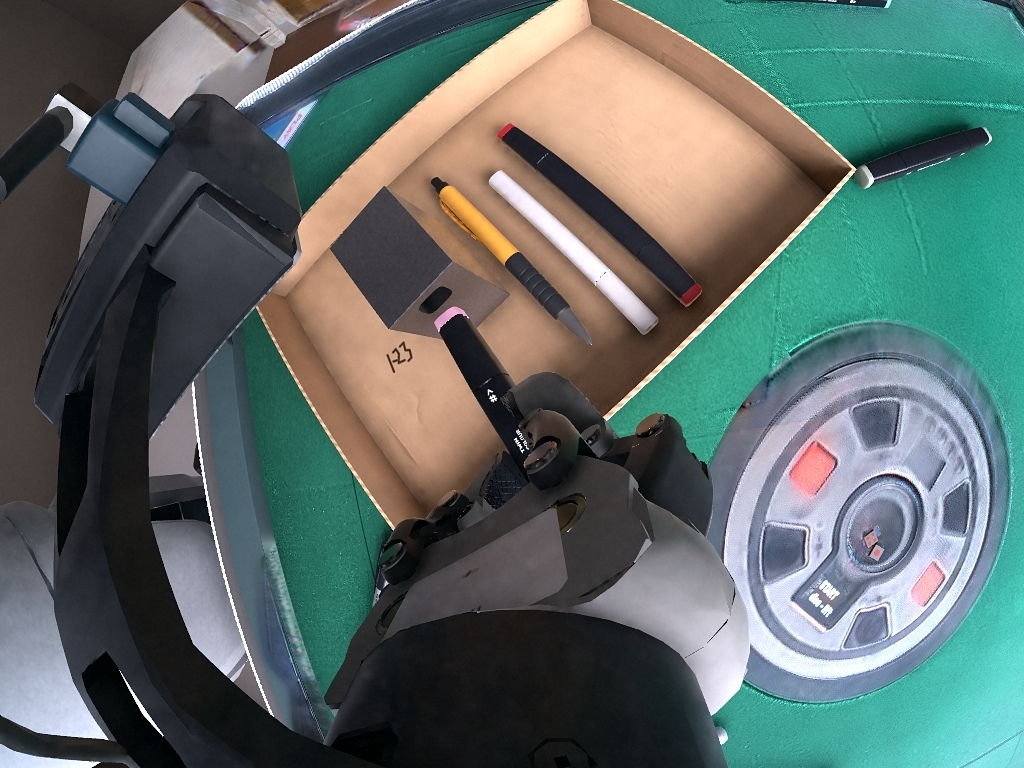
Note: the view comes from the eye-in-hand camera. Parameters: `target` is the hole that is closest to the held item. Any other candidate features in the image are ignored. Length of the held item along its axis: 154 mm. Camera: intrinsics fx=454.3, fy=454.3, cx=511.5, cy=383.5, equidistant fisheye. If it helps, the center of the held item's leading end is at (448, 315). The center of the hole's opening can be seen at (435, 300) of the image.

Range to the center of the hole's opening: 20.5 cm
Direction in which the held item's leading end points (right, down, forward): [-0.52, -0.81, 0.27]
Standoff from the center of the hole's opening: 0.011 m
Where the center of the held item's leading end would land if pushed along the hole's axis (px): (433, 297)
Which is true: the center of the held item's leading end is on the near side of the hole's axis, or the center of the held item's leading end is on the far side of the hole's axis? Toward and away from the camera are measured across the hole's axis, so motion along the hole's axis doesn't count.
Near side
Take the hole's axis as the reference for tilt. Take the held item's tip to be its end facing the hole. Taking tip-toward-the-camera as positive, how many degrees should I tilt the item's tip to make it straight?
4.1 degrees
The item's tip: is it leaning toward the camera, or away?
away
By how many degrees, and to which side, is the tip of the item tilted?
6.7° to the right
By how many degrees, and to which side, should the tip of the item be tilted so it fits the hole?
6.7° to the left
